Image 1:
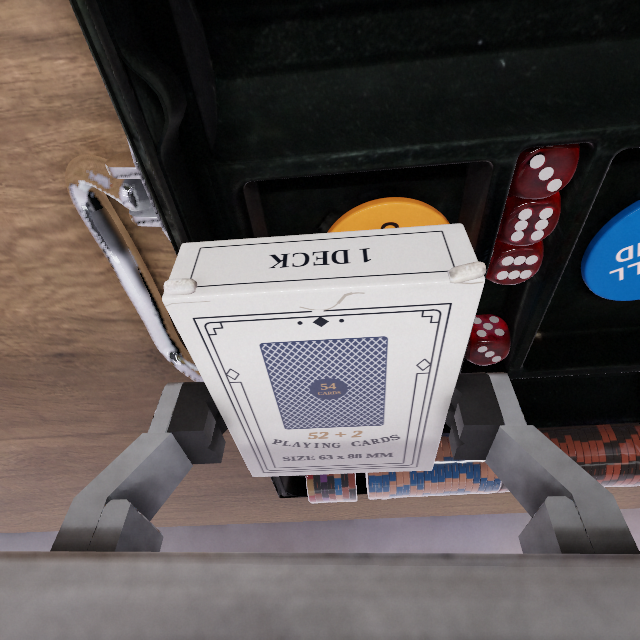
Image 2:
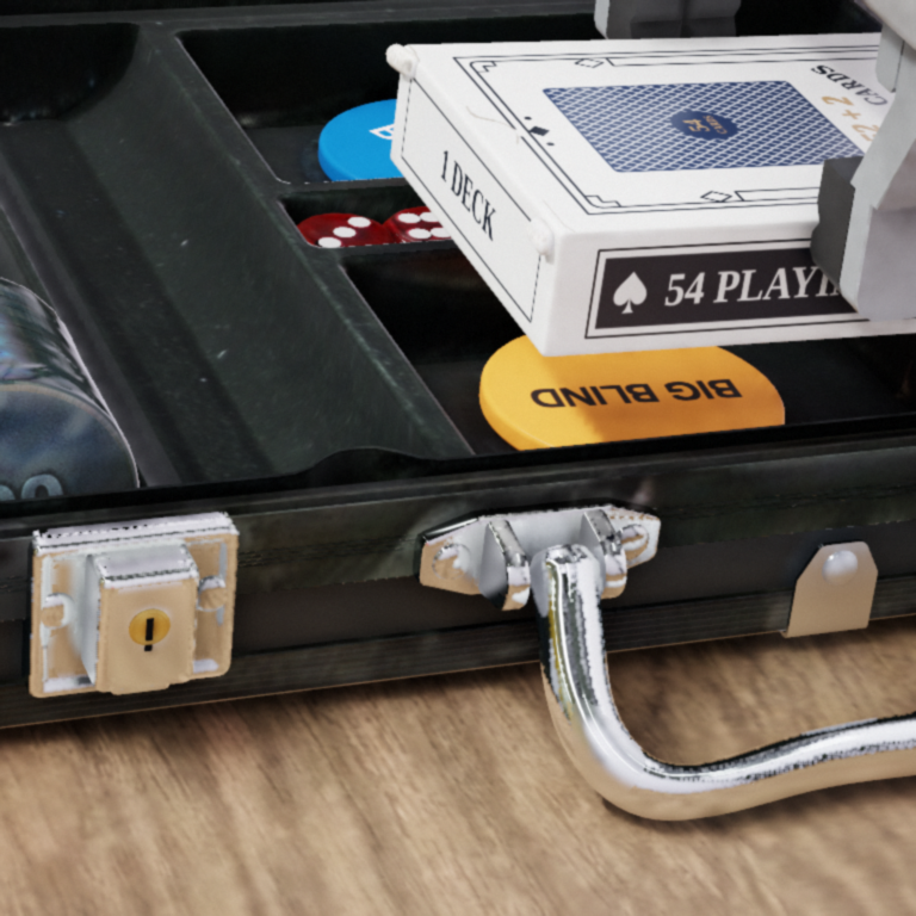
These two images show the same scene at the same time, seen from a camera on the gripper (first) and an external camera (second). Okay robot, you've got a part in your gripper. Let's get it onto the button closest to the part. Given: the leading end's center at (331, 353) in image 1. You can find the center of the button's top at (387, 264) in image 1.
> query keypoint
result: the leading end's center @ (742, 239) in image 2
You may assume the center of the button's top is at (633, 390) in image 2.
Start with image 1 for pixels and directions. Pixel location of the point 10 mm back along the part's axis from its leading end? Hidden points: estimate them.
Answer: (332, 381)
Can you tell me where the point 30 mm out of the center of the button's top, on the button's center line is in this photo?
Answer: (400, 325)
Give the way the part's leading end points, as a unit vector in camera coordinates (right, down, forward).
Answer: [0.00, -0.74, 0.68]
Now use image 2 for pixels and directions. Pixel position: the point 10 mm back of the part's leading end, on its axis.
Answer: (753, 177)
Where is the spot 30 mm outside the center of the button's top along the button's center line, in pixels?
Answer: (657, 220)
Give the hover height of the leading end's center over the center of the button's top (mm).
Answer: 37
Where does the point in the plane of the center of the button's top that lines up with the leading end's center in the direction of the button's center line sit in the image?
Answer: (708, 454)
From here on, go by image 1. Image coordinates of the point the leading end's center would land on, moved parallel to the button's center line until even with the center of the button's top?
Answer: (328, 275)
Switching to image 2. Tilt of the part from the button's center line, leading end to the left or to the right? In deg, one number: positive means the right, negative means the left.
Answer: -1.4
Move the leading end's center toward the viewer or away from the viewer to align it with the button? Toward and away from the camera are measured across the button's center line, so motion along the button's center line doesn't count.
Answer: Away
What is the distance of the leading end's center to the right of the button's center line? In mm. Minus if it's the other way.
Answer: 13
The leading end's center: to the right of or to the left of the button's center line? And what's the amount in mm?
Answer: 13 mm right
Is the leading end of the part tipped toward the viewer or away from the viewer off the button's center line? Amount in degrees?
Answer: 0.3 degrees away
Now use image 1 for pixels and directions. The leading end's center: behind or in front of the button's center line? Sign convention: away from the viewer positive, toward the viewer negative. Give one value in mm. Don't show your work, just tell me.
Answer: 2
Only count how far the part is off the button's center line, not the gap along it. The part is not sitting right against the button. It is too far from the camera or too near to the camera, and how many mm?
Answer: Too far from the camera, by 2 mm.
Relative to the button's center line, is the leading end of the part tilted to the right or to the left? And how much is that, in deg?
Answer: 1.0 degrees right
